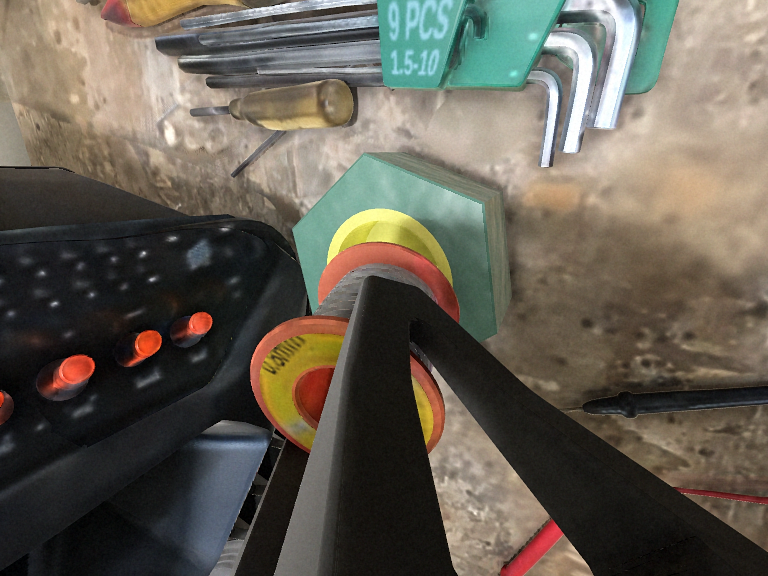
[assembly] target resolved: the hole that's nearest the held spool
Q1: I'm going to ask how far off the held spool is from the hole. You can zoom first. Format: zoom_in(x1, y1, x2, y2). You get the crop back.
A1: zoom_in(260, 150, 570, 460)
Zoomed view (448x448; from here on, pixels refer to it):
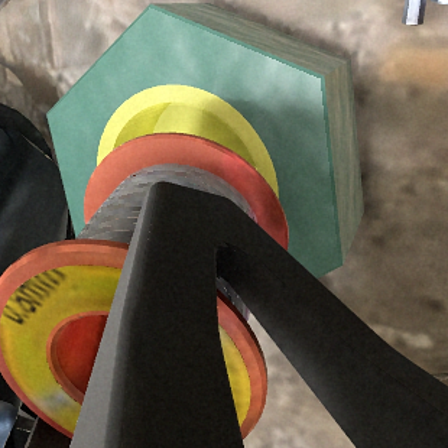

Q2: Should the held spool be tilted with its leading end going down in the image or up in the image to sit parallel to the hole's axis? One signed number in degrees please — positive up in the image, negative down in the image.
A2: -10

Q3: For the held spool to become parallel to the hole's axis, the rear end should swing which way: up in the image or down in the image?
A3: up

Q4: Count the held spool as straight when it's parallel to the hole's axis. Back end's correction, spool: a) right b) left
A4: b
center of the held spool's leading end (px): [184, 225]
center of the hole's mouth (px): [181, 183]
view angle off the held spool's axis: 36°
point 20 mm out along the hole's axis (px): [148, 206]
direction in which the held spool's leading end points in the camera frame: [0.25, -0.49, 0.83]

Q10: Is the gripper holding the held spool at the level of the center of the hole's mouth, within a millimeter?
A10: no
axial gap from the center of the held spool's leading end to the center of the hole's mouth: 32.4 mm
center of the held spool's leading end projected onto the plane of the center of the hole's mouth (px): [232, 184]
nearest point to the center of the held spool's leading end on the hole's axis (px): [124, 222]
